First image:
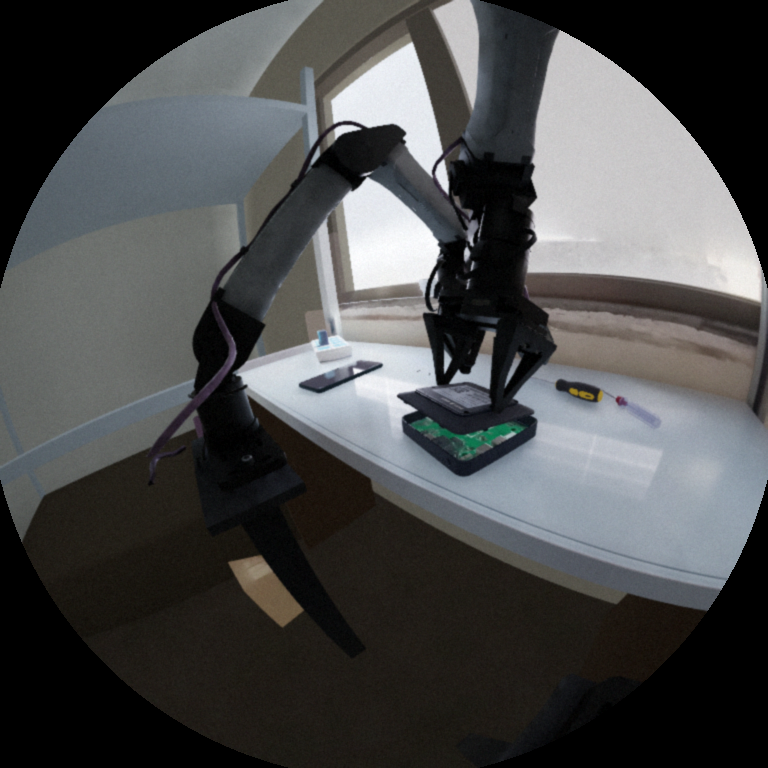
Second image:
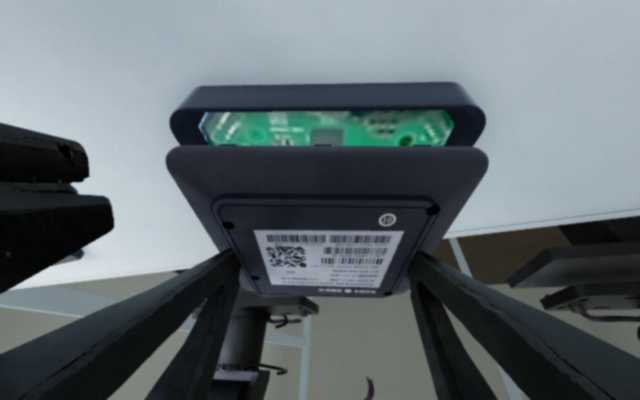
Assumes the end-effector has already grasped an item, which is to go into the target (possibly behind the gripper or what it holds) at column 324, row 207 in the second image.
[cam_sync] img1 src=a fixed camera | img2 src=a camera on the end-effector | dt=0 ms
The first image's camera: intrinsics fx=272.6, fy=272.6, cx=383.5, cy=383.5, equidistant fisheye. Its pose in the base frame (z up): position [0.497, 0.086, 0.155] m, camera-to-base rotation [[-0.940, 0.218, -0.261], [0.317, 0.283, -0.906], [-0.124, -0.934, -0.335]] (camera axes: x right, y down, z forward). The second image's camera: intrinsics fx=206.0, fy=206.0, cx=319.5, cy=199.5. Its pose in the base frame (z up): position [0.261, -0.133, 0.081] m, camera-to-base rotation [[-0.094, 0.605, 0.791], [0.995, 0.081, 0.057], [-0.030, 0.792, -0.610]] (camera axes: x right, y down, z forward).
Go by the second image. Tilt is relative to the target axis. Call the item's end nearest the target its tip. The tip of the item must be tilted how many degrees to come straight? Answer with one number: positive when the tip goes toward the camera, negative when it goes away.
+8.9°
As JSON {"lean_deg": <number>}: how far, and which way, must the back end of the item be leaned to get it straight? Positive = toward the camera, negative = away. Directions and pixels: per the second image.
{"lean_deg": -8.9}
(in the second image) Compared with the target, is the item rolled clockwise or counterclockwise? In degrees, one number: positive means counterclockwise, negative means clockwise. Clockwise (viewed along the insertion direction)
-0.8
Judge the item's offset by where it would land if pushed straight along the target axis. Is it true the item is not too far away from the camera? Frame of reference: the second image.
No
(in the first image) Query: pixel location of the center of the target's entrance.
x=468, y=419
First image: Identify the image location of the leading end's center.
x=465, y=406
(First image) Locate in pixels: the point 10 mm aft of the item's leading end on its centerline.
x=466, y=397
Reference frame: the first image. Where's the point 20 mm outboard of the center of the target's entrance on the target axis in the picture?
x=468, y=401
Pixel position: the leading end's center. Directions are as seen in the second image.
x=323, y=240
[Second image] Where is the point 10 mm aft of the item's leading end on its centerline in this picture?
x=323, y=258
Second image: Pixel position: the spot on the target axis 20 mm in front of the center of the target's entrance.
x=323, y=242
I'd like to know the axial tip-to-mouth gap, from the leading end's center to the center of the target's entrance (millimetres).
16.3
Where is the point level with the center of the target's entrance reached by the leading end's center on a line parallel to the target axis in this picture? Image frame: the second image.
x=324, y=213
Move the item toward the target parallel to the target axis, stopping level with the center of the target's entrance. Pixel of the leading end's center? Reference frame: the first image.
x=465, y=420
